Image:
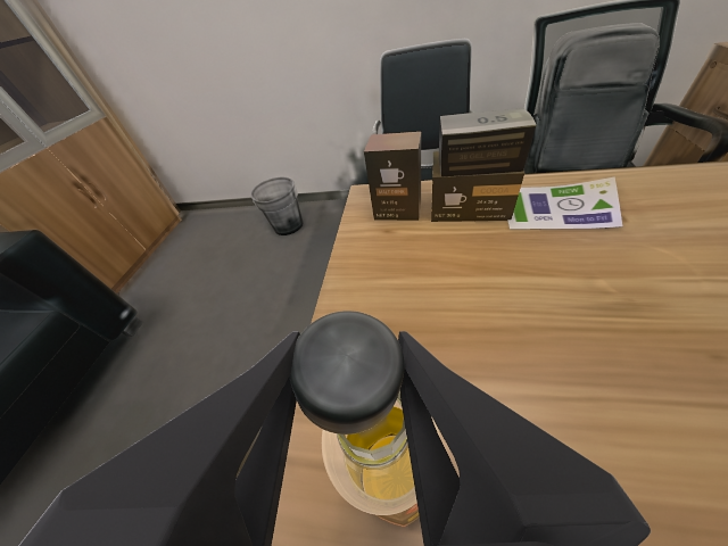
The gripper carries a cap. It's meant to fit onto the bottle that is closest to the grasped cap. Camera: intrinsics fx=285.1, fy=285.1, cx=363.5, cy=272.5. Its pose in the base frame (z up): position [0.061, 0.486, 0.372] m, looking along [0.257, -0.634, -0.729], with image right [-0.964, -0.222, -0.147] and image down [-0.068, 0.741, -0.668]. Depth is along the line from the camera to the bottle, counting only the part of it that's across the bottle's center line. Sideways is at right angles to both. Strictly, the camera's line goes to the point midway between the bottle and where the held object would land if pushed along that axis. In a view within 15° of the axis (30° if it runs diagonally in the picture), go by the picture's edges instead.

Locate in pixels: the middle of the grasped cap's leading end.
[347, 375]

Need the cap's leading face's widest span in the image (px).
107 px

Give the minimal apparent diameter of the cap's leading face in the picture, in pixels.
104 px

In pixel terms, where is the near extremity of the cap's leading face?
[369, 429]

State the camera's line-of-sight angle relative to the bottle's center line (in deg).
18°

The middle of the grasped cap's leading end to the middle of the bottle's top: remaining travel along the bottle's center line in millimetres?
35.4 mm

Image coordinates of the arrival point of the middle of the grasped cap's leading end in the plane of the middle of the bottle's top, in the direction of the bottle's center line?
[361, 405]

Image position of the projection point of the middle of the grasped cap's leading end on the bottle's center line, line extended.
[358, 381]

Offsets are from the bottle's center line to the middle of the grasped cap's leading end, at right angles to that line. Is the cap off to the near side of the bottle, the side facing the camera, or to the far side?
far

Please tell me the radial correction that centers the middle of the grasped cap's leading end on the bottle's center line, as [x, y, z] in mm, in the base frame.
[-4.9, 1.5, 0.0]

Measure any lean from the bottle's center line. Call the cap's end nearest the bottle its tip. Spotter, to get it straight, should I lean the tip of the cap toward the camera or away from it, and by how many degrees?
Toward the camera, 5°

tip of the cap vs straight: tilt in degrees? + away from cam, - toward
+5°

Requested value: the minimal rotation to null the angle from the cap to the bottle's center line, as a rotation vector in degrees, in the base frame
[-2, 10, 0]

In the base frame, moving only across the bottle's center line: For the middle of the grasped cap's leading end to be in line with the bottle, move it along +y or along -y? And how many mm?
+y, 1.5 mm

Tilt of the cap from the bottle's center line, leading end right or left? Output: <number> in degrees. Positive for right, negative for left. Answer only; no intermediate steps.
-9

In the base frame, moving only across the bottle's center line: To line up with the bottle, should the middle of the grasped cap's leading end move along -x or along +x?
-x

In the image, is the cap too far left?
Yes

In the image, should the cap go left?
No
